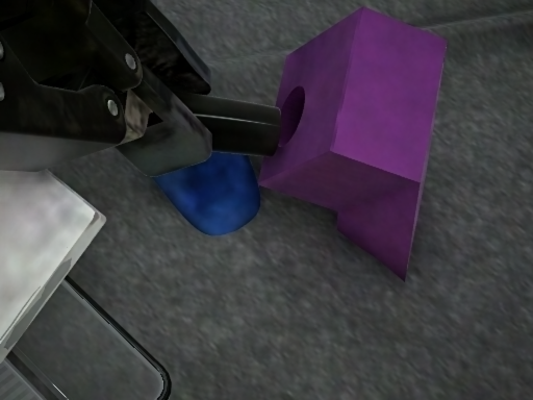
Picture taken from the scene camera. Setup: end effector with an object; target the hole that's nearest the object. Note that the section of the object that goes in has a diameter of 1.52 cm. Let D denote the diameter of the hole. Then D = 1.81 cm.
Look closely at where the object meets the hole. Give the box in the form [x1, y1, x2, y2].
[150, 60, 340, 250]
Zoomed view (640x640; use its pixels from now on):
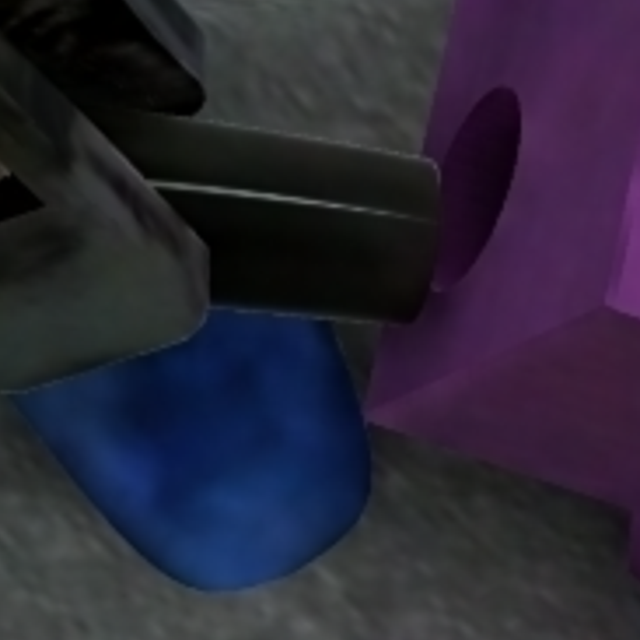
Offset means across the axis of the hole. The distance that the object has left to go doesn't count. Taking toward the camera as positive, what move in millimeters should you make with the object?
3.1 mm
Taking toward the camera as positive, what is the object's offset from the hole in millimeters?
-3.1 mm
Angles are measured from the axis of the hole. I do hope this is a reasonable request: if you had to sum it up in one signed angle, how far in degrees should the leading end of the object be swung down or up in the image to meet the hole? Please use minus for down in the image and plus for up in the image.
-11°
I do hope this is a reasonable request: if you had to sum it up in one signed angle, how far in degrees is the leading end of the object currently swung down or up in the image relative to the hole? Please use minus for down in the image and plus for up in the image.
+11°
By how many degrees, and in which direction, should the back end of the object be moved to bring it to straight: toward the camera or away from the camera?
5°, toward the camera
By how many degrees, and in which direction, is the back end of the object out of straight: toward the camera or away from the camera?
5°, away from the camera
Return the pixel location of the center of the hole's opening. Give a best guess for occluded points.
[470, 188]
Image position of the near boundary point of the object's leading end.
[439, 252]
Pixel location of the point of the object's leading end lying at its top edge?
[433, 158]
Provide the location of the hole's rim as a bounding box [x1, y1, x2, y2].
[422, 86, 520, 291]
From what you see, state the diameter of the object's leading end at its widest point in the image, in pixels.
171
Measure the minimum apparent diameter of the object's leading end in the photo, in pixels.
39
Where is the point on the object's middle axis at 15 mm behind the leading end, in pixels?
[248, 219]
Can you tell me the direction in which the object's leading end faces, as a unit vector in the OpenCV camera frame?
[0.97, 0.12, 0.23]
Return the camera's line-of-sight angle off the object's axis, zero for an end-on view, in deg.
77
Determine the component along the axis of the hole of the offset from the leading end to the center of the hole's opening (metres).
0.0015
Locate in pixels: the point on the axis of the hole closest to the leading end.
[454, 182]
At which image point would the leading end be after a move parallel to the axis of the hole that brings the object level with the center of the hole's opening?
[436, 248]
